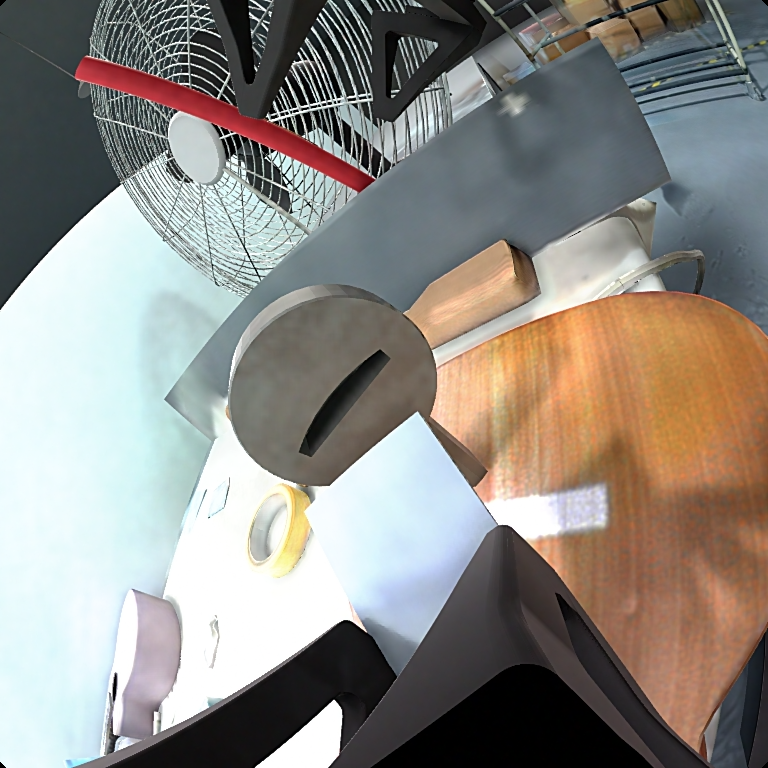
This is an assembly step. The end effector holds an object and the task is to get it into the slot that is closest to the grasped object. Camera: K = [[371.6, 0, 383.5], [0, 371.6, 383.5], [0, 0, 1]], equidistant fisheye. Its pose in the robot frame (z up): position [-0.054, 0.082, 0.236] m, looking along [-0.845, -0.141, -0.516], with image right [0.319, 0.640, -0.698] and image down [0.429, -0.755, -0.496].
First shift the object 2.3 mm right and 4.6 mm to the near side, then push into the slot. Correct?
Not yet. That move goes the wrong way. Tilt the object's back end 5.3° left and 26.5° to the near side, pivoting on its leading end. Shift the object 2.3 mm right and 4.6 mm to the far side. Then slide it straight in.

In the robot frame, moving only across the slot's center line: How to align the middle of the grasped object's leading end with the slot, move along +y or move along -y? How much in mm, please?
0.4 mm -y

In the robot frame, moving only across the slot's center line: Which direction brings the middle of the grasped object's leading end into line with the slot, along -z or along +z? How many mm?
5.1 mm -z

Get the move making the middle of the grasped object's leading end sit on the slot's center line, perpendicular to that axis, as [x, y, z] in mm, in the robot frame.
[0.0, -0.4, -5.1]

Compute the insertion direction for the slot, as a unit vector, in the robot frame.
[-1.00, 0.00, 0.00]
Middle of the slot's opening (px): (338, 403)
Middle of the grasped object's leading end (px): (355, 467)
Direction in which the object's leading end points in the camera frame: [-0.49, -0.71, 0.51]
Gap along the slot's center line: 32.5 mm
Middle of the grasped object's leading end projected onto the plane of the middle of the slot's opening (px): (325, 393)
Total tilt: 27.0°
